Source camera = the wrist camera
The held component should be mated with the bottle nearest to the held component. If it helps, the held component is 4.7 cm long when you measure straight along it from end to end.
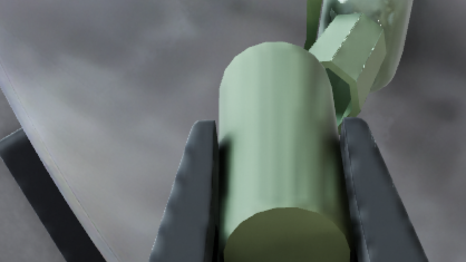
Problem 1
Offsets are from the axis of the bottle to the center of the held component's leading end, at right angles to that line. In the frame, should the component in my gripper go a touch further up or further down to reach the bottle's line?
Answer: down
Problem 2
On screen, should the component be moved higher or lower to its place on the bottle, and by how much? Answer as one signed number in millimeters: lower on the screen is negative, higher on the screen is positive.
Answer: -3.4 mm
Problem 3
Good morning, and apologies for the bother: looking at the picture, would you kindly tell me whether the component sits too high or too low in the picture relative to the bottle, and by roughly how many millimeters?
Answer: Too high, by 3.4 mm
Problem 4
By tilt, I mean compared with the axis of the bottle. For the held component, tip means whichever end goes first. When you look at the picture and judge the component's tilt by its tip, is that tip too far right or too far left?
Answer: The tip is too far left.
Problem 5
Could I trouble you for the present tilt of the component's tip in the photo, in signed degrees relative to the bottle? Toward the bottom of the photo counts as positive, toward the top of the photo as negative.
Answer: -10°
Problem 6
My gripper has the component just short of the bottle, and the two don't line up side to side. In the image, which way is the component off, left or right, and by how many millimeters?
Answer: Left, 7.1 mm
